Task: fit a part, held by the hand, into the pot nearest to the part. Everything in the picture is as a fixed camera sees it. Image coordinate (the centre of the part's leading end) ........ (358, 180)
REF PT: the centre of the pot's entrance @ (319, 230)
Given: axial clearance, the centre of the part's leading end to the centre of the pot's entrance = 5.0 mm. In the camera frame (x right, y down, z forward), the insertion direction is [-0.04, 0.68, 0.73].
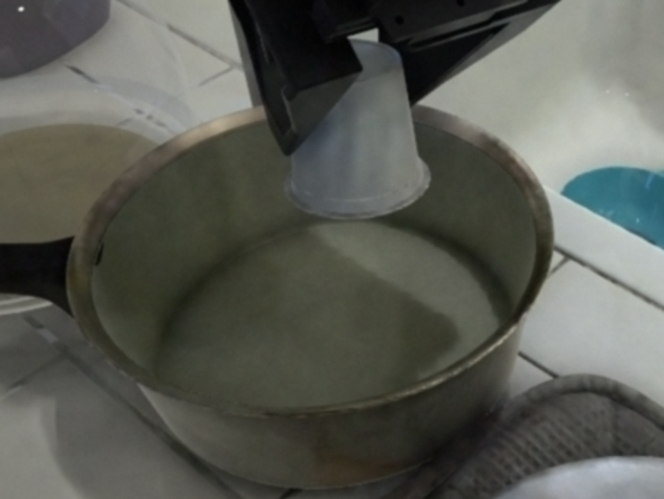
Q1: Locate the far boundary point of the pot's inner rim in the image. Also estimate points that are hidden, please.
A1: (300, 101)
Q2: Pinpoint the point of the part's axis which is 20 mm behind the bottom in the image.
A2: (351, 130)
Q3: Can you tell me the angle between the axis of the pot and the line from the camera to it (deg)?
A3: 49.2
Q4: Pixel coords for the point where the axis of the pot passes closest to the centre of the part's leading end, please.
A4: (317, 219)
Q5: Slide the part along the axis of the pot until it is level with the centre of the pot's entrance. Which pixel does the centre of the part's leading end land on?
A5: (360, 191)
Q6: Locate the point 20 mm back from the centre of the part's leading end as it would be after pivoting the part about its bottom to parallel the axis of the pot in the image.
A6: (351, 135)
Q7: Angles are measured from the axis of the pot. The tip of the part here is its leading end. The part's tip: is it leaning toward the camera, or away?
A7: toward
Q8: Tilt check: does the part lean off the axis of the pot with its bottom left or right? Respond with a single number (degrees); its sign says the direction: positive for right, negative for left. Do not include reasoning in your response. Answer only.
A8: -1.2
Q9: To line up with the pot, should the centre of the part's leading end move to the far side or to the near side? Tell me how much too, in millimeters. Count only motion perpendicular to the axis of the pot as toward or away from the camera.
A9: 18.0 mm to the near side
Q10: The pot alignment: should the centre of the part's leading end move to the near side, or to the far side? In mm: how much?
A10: 18.0 mm to the near side
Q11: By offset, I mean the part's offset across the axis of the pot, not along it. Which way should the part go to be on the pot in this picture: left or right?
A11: left
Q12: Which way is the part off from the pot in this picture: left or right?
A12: right
